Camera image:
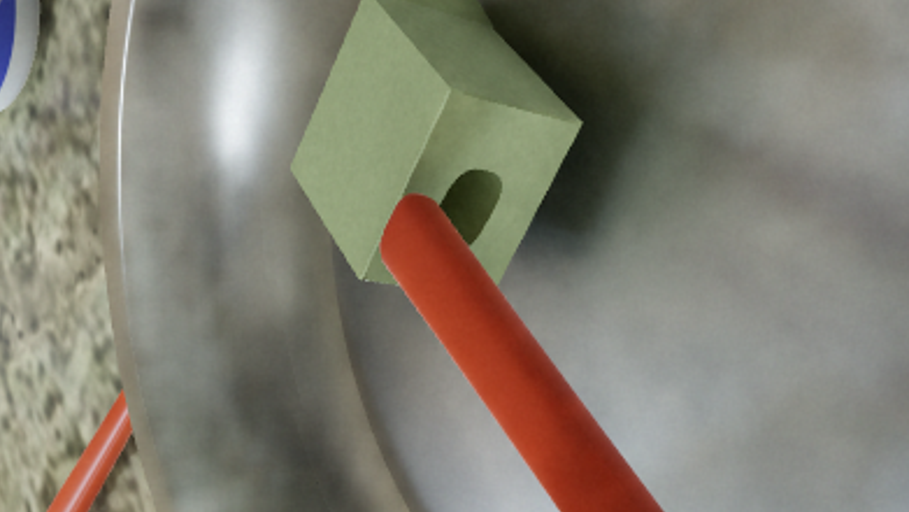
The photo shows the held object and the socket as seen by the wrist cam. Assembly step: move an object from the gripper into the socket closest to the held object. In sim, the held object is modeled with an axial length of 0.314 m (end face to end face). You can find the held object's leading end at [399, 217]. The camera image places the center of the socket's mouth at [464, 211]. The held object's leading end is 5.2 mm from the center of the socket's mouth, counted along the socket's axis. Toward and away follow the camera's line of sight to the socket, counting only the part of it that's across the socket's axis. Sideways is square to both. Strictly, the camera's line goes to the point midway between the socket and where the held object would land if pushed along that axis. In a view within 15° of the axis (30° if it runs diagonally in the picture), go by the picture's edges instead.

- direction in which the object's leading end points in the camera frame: [-0.42, -0.57, 0.71]
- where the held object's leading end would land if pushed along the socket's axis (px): [389, 204]
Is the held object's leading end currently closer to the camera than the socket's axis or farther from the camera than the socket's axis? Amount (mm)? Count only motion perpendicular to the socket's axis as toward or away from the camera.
closer, 14 mm
